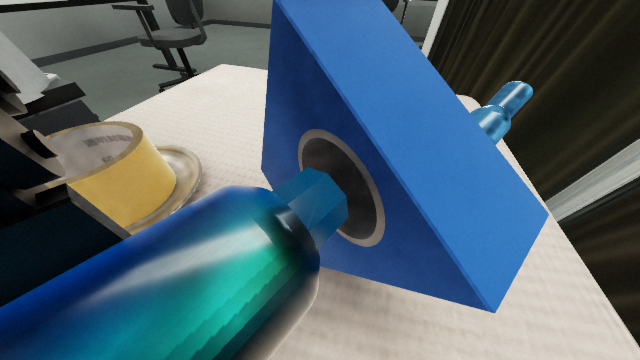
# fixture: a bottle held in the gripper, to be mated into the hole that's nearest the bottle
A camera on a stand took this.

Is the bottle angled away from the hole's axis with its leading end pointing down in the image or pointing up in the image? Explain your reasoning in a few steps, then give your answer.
Leading end at (322, 195)
50 mm back along its center line: (167, 325)
If it were straight, that would be at (161, 291)
The difference has a component of 30.1 px down in the image
At about 4.45 px/mm, that's 30.1 / 4.45 = 6.8 mm
Its rear end leans asin(6.8 / 50) = 8° that way, so its leading end points up in the image
Answer: Up

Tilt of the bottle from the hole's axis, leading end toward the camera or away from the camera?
Away

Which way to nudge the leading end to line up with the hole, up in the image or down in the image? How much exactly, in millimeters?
Down, 0.3 mm

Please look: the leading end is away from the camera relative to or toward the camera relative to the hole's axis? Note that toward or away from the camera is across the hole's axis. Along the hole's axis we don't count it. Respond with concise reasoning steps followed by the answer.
Leading end at (322, 195), hole at (332, 190)
Gap along the axis ≈ 6.8 mm
Pushed straight in, it lands at (337, 187)
Its miss has a component of 5.7 px toward the camera
Scale that way ≈ 1.22 px/mm
Offset = 5.7 / 1.22 = 4.7 mm
Answer: Toward
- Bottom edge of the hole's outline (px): (361, 239)
